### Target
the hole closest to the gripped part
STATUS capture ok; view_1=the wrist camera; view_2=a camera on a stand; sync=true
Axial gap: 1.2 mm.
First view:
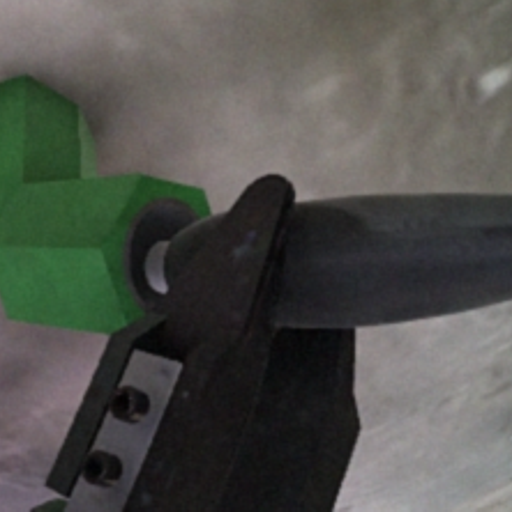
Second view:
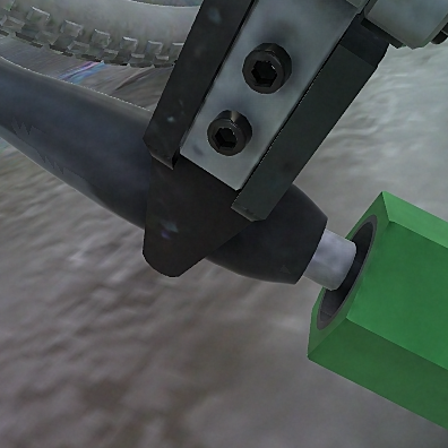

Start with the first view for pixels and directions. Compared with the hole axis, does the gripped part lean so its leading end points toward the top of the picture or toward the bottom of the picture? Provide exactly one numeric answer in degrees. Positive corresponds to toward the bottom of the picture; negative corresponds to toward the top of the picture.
0
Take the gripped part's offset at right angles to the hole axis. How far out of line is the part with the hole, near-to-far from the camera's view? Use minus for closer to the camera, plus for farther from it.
-3.6 mm
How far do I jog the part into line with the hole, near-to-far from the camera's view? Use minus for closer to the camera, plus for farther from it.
+3.6 mm
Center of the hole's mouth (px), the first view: x=169, y=259
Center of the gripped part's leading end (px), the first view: x=161, y=267
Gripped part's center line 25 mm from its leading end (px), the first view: x=265, y=265
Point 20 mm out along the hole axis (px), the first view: x=249, y=257
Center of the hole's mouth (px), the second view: x=345, y=271
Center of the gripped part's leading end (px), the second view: x=344, y=267
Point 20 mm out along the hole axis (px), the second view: x=257, y=227
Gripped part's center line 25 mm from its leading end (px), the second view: x=230, y=210
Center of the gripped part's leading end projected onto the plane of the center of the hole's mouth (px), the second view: x=350, y=270
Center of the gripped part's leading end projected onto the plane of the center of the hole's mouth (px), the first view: x=157, y=267
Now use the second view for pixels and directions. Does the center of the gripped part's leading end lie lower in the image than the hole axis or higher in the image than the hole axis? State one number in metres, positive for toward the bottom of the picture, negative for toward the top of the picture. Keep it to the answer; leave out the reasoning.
-0.0006
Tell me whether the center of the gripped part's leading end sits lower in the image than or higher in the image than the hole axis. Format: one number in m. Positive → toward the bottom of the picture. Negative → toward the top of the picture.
-0.0006
